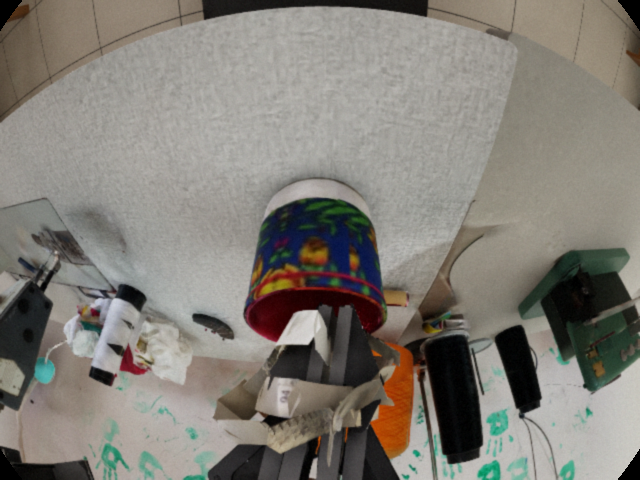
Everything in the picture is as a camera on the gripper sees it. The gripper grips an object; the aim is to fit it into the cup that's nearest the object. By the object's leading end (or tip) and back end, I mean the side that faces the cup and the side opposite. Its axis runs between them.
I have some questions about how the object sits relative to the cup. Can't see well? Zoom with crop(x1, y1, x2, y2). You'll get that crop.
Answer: crop(140, 120, 470, 450)
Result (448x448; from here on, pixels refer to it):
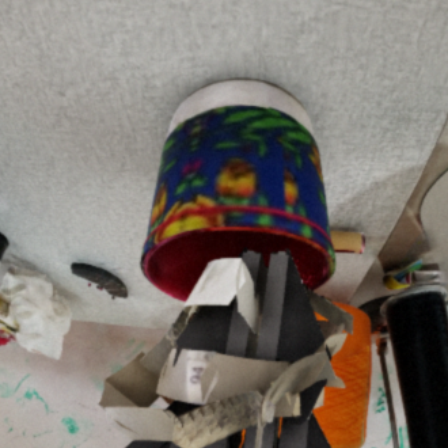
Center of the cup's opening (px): [237, 275]
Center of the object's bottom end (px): [258, 299]
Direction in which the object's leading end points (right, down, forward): [0.00, -0.77, 0.63]
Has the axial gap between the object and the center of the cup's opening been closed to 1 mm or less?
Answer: No
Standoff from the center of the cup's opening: 16 mm
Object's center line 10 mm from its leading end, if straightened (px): [259, 324]
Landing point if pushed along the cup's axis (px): [258, 260]
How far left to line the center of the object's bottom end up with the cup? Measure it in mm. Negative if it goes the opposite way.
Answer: 8
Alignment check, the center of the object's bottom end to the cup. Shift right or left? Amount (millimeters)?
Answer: Left, 8 mm
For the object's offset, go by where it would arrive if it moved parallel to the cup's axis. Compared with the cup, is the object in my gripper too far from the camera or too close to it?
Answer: It's too close to the camera.
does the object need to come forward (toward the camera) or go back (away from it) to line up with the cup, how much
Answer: back, 13 mm
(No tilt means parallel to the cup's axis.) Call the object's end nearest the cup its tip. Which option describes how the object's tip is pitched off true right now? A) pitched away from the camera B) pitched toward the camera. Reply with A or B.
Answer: B
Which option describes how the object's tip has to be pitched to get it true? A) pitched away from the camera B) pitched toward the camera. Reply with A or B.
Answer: A
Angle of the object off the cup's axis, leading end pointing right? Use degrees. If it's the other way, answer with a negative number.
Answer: 0
